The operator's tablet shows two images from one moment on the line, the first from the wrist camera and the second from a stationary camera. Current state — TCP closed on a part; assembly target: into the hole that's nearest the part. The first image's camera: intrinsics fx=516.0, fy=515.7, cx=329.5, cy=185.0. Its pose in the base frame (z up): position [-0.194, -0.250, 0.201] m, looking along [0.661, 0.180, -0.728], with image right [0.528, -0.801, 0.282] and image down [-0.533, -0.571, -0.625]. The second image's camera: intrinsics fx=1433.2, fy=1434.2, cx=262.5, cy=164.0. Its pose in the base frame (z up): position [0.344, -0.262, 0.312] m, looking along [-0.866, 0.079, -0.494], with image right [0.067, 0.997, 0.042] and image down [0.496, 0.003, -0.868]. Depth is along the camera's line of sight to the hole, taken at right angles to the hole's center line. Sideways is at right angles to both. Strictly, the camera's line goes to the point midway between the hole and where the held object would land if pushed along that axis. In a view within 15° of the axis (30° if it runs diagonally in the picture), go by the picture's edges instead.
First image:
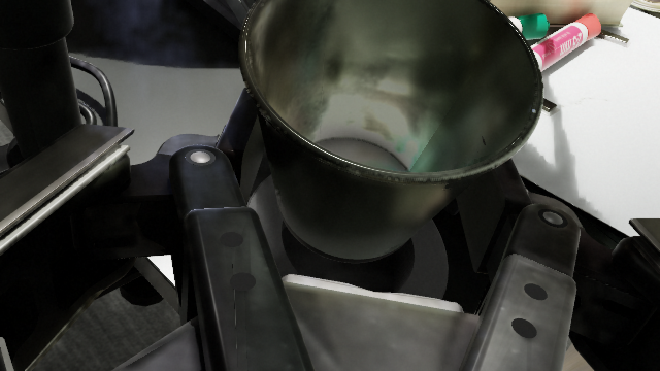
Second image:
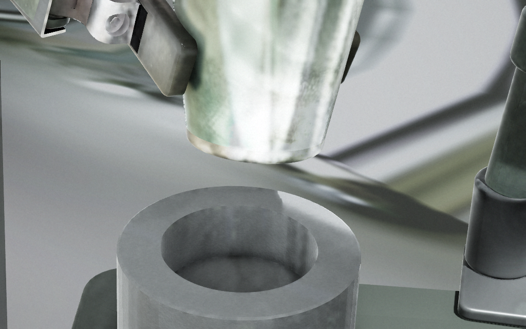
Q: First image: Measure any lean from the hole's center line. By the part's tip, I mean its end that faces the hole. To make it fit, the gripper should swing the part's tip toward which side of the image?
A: Left
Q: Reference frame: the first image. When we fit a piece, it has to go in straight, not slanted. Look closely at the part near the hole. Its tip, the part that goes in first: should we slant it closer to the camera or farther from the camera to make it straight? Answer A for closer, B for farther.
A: A
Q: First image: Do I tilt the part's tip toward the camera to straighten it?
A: Yes.
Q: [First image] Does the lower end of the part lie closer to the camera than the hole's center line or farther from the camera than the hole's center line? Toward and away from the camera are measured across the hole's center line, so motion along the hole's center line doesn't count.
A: Closer
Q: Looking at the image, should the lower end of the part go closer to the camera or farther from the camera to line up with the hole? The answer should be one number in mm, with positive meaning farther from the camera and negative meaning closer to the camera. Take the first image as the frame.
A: 12
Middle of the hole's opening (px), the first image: (349, 238)
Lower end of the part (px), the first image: (348, 199)
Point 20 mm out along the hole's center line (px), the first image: (366, 208)
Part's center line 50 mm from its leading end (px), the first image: (381, 93)
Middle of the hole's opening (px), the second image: (239, 246)
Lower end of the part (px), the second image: (254, 143)
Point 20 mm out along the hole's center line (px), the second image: (241, 197)
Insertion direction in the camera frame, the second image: [-0.04, 0.87, 0.49]
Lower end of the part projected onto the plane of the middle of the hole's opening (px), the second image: (250, 226)
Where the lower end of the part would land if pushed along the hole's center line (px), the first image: (321, 252)
